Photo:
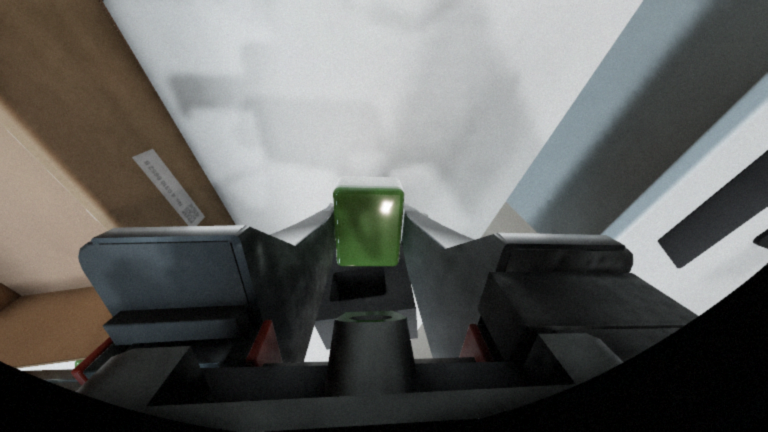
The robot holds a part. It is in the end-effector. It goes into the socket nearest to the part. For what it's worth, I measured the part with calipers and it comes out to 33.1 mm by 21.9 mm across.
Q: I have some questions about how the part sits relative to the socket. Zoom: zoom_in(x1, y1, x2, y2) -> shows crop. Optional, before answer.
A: zoom_in(270, 110, 480, 320)
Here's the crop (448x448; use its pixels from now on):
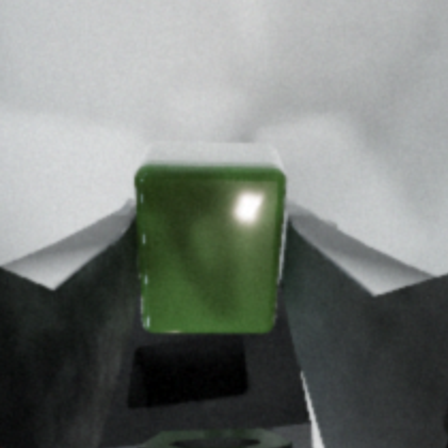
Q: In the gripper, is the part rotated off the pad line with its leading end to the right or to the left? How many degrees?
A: 1 deg left
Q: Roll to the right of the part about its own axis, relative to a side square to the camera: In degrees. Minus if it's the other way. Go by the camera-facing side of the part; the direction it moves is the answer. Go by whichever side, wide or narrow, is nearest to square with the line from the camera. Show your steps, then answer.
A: Across its leading end, its midline runs from (149, 311) to (268, 311)
Square to the camera, that would run from (149, 311) to (268, 311)
So it's rolled about 0°
=> 0
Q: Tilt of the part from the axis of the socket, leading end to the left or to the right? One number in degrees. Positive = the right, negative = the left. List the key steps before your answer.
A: Leading end at (209, 311)
30 mm back along its center line: (211, 209)
If it were straight, that would be at (190, 219)
The difference has a component of 23.4 px to the right
At about 4.2 px/mm, that's 23.4 / 4.2 = 5.6 mm
Its back end leans asin(5.6 / 30) = 11° that way, so its leading end points to the left
=> -11
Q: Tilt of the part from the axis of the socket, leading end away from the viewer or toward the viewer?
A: toward
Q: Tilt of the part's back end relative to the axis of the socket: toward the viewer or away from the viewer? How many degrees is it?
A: 6 deg away
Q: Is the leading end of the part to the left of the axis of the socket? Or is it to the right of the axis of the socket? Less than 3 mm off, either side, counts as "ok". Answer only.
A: right
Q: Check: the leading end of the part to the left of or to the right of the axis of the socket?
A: right
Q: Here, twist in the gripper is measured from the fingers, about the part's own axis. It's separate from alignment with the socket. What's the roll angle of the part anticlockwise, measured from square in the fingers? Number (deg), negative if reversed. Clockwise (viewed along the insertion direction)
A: -1
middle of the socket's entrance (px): (188, 368)
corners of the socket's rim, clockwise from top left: (135, 346), (243, 332), (248, 394), (125, 410)
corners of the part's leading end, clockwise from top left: (153, 289), (265, 290), (272, 337), (144, 336)
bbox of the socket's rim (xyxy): [125, 332, 248, 410]
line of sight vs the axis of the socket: 41 deg
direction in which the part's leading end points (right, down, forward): [-0.04, 0.90, 0.43]
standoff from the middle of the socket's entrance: 21.6 mm
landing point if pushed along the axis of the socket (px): (220, 364)
